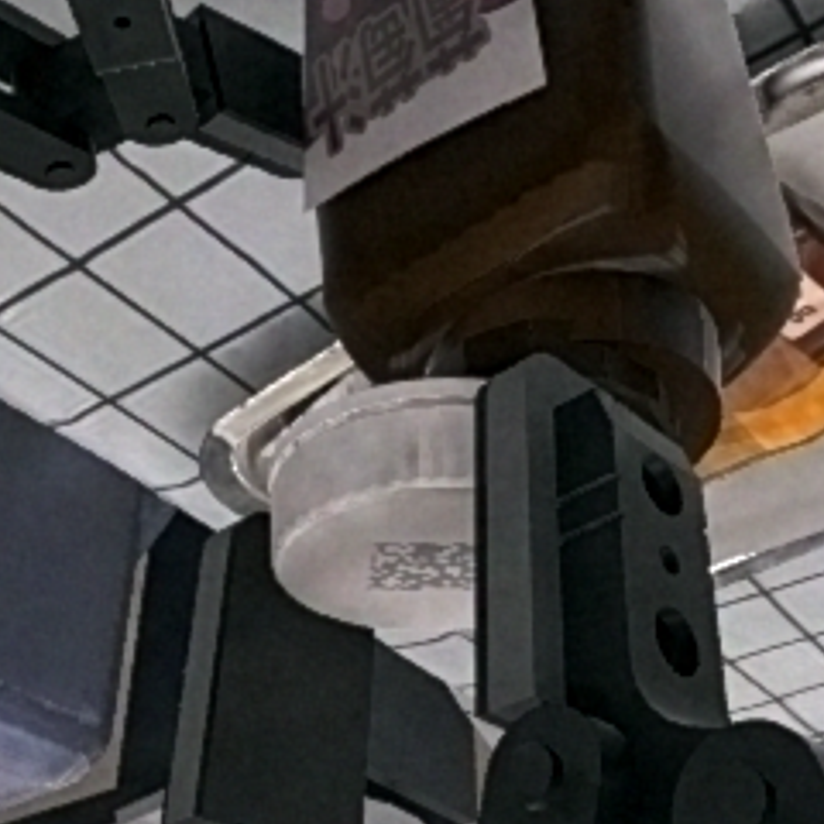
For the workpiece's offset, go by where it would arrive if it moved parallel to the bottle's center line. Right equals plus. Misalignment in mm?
-13.6 mm

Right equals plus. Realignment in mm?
13.6 mm

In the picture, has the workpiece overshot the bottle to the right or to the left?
It has overshot to the left.

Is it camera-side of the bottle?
Yes.

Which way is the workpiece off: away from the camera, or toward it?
toward

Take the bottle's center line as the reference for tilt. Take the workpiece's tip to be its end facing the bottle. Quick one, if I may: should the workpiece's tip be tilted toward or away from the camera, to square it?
Away

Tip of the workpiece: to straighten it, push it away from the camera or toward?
Away

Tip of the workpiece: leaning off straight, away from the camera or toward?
Toward

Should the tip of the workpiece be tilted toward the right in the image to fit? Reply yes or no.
yes

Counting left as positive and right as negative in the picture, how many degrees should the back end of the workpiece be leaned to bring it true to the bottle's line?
2°
